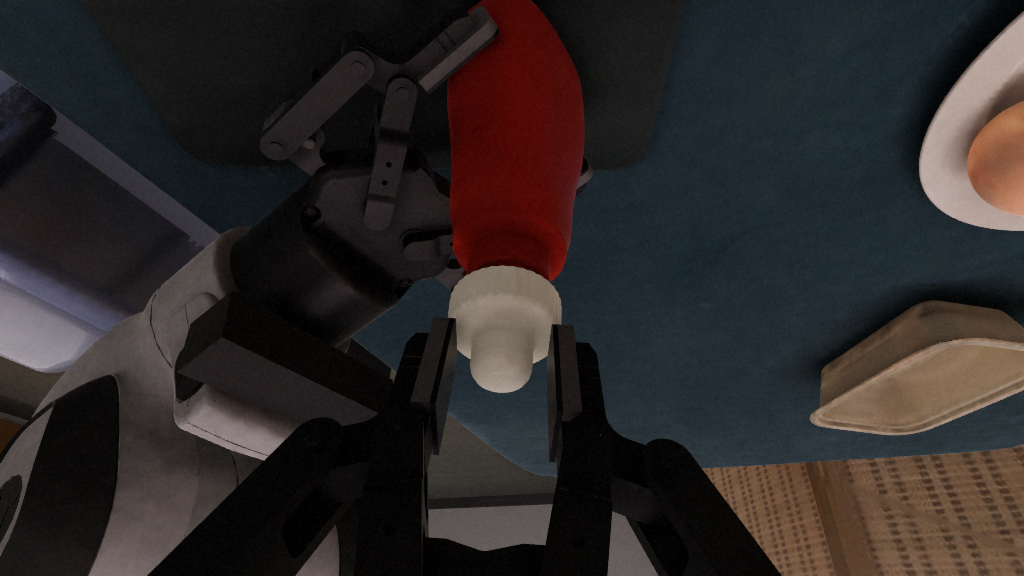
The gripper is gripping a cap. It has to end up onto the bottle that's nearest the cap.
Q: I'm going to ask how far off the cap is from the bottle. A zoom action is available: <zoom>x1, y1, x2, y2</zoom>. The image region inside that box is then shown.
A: <zoom>400, 200, 660, 460</zoom>
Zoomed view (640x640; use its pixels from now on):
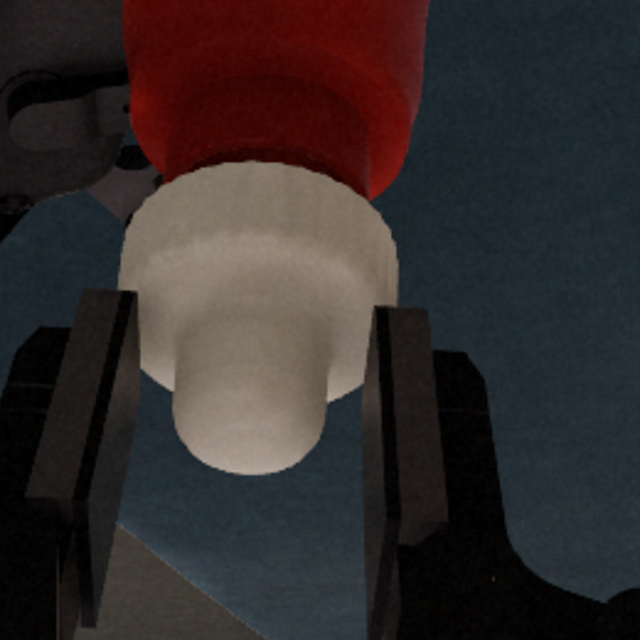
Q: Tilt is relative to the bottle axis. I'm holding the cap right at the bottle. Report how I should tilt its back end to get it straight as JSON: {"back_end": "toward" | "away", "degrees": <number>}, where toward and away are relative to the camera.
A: {"back_end": "away", "degrees": 9}
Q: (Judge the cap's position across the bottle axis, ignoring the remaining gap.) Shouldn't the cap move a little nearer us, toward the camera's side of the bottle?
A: Yes
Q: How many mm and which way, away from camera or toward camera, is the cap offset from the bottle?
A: 2.1 mm away from the camera.
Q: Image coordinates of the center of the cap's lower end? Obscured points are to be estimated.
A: [260, 260]
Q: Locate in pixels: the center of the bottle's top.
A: [264, 206]
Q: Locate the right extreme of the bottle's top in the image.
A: [369, 213]
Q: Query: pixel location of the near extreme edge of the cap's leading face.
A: [267, 159]
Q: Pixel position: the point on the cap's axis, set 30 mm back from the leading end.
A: [247, 436]
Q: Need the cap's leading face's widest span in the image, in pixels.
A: 273 px
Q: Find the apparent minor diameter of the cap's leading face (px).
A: 186 px
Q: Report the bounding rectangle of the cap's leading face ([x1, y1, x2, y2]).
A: [123, 159, 396, 346]
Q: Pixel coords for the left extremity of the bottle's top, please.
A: [159, 198]
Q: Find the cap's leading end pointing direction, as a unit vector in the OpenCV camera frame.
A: [0.04, -0.71, 0.70]
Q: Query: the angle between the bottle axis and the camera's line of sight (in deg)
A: 54°
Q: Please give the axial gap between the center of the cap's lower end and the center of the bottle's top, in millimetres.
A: 8.0 mm
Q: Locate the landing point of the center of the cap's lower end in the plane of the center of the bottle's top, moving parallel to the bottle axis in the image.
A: [263, 214]
